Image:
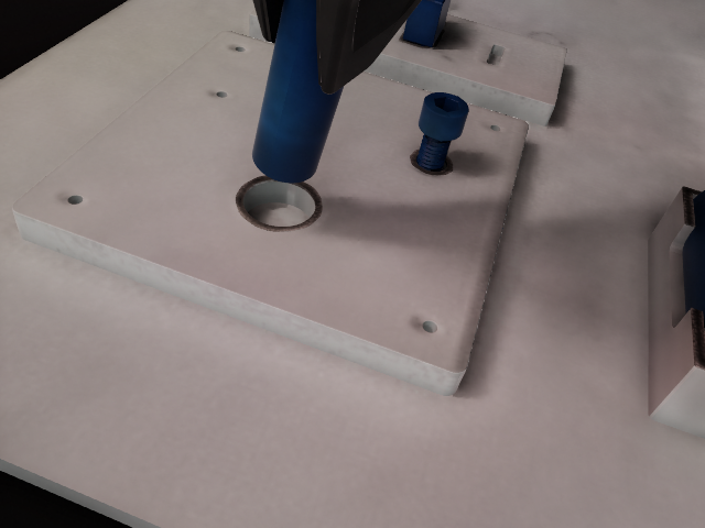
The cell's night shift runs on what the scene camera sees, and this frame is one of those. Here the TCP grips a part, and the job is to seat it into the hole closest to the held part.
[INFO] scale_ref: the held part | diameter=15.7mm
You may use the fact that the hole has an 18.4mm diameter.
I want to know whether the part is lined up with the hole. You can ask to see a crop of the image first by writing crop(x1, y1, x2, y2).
crop(150, 0, 480, 330)
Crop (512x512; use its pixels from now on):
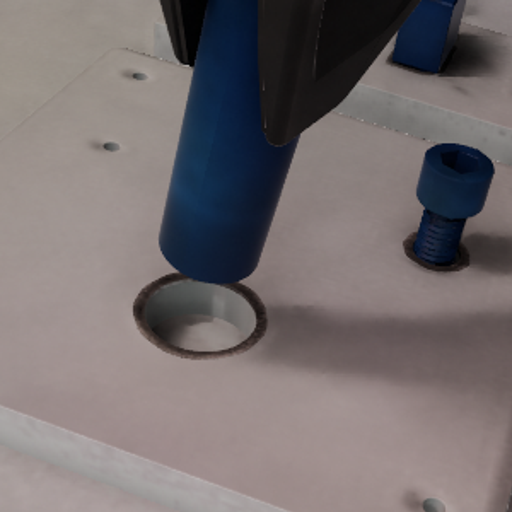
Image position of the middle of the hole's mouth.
(201, 314)
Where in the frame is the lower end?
(209, 248)
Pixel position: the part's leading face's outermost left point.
(158, 238)
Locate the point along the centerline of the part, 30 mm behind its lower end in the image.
(253, 84)
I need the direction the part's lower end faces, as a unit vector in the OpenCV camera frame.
[-0.27, 0.58, 0.77]
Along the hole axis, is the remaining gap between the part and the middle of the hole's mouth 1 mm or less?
No
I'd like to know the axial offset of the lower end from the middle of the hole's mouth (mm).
15.9 mm
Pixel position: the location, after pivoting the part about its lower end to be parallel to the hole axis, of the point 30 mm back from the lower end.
(226, 63)
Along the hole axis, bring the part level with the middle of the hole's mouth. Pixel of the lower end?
(202, 326)
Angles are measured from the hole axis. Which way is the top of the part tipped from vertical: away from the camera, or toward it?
toward
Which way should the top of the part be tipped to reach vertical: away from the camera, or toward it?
away
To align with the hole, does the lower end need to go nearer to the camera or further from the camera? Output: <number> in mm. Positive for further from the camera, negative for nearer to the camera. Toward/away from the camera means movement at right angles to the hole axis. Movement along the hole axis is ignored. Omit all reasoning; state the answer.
3.1
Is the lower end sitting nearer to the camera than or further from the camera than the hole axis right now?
Nearer
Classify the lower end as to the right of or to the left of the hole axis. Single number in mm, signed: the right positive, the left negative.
0.3
